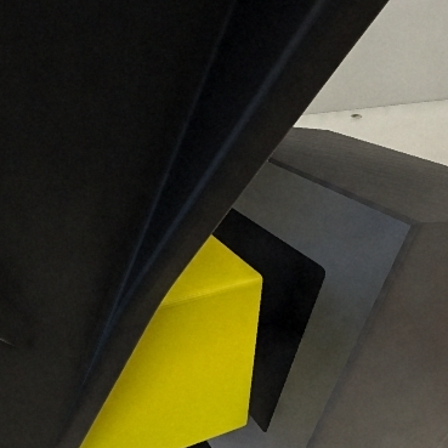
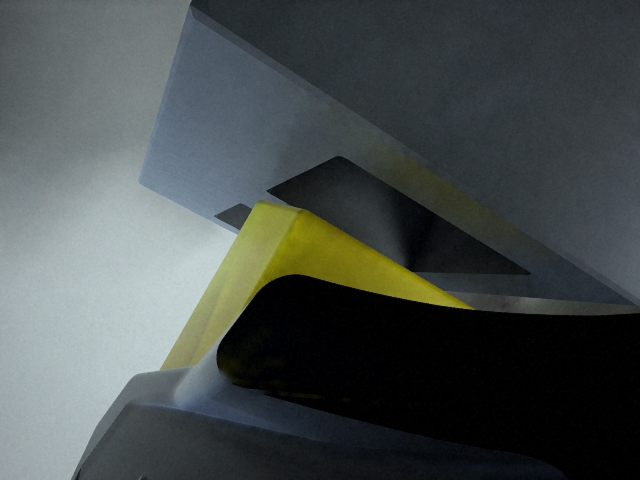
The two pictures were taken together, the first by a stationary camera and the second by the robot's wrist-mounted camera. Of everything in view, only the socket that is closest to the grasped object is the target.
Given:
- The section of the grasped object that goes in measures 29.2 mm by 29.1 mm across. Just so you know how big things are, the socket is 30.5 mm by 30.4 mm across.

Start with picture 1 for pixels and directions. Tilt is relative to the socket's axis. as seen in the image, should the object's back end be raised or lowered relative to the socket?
it should be raised.
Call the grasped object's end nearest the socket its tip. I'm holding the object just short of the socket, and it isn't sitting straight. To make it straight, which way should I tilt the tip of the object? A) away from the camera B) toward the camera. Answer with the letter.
A
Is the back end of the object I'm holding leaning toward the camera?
No.
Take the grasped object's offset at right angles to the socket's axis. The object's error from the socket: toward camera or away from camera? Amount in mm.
Away from camera, 1.5 mm.
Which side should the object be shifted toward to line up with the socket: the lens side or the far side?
the lens side
